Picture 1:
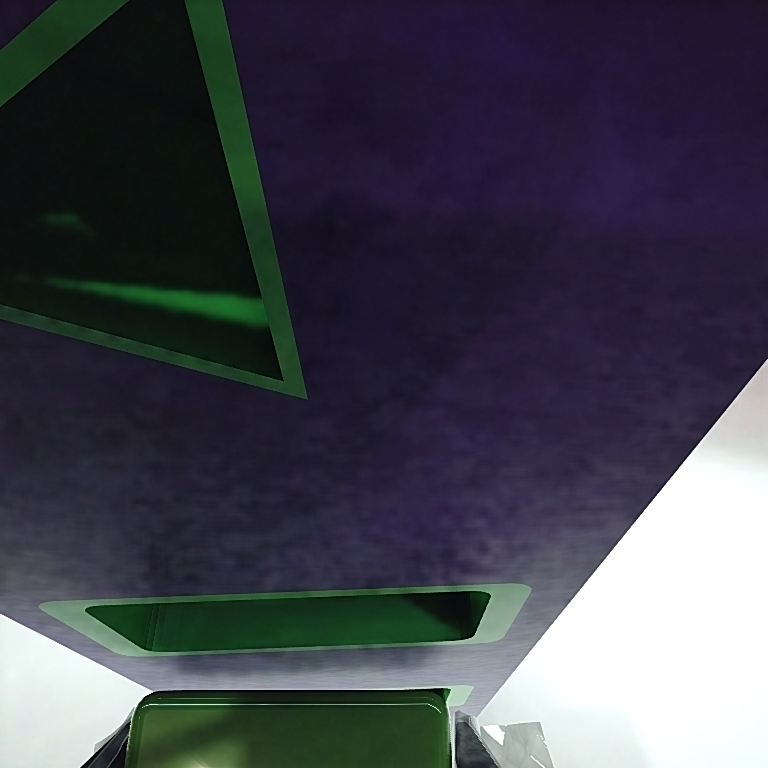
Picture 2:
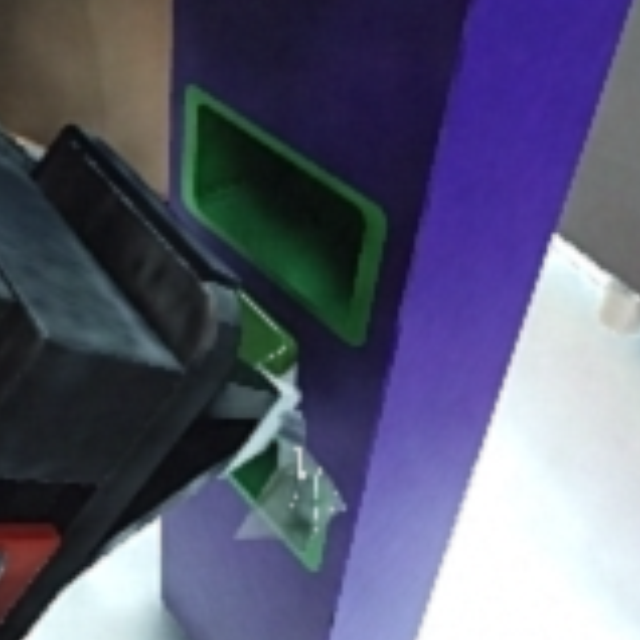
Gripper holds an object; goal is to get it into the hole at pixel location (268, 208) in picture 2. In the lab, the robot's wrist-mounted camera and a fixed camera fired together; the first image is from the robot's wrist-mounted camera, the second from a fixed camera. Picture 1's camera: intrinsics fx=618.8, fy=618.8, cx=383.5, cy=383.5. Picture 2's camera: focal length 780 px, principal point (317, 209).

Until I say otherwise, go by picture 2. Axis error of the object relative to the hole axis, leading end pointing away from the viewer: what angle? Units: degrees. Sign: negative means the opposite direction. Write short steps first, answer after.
If it were straight, the object would be seen about 61° from end-on
It's seen about 69° from end-on
Its back end leans 69 - 61 = 8° away from the viewer, so its leading end points toward the viewer
Answer: -8

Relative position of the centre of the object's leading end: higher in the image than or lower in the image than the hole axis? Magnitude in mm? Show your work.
Leading end at (233, 308), hole at (268, 208)
Gap along the axis ≈ 3.8 mm
Pushed straight in, it lands at (248, 301)
Its miss has a component of 79.3 px toward the bottom of the picture
Scale that way ≈ 5.31 px/mm
Offset = 79.3 / 5.31 = 14.9 mm
Answer: Lower, 14.9 mm

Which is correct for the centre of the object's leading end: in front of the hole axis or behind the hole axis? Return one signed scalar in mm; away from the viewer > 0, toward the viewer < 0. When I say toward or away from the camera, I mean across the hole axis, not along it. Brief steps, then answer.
Picture 2: leading end at (233, 308), hole at (268, 208)
Picture 1: leading end at (299, 690), hole at (299, 625)
Let g be the gap along the axis, d the offset away from picture 2's camera, and s the offset downward in picture 2
s ≈ 14.9 mm
In picture 2 it looks 12.9 mm out along the axis: 0.83 g + 0.56 d - 0.04 s = 12.9
In picture 1 it looks 0.4 mm across the axis (right is positive): -0.62 d + 0.78 s = 0.4
Solving: g = 4.0 mm, d = 18.1 mm
Answer: +18.1

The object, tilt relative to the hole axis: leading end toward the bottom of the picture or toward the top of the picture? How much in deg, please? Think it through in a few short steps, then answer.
Leading end at (233, 308)
10 mm back along its center line: (189, 332)
If it were straight, that would be at (190, 327)
The difference has a component of 4.7 px toward the bottom of the picture
At about 5.34 px/mm, that's 4.7 / 5.34 = 0.9 mm
Its back end leans asin(0.9 / 10) = 5° that way, so its leading end points toward the top of the picture
Answer: Up, 5°

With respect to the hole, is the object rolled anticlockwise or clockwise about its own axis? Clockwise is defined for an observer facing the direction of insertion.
Clockwise
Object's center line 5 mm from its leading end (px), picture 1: (297, 727)
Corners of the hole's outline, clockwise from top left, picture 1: (77, 606), (493, 590), (472, 640), (148, 653)
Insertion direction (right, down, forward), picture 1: [-0.03, -0.82, 0.57]
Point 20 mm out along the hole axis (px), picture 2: (172, 242)
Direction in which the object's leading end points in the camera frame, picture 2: [0.78, -0.39, 0.50]
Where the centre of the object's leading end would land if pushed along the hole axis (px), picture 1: (300, 663)
